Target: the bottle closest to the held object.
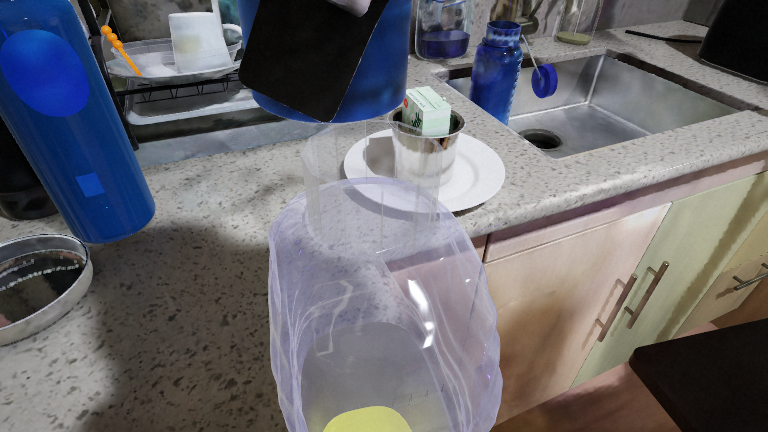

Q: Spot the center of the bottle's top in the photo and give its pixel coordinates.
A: (373, 150)
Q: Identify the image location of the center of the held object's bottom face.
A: (330, 94)
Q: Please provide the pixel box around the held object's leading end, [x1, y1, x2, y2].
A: [253, 69, 405, 126]
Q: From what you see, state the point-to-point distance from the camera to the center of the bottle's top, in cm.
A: 10.9 cm
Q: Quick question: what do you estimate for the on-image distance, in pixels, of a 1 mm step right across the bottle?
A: 3.9
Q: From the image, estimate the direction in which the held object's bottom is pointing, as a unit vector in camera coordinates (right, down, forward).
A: [-0.03, 0.79, 0.61]
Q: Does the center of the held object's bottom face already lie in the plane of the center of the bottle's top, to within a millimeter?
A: no
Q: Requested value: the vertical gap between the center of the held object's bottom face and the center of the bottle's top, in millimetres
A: 7.0 mm
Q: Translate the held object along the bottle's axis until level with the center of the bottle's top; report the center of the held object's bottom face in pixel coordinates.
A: (332, 117)
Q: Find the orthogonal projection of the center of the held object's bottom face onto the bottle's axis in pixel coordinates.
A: (373, 125)
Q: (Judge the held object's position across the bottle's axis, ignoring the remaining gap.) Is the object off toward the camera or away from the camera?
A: away from the camera
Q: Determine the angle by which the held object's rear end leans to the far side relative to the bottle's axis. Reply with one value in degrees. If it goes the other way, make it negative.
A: 1
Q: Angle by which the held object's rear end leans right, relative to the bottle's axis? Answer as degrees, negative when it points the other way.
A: 1
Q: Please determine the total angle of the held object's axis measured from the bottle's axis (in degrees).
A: 1 degree
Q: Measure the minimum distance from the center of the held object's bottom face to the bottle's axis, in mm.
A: 22.1 mm
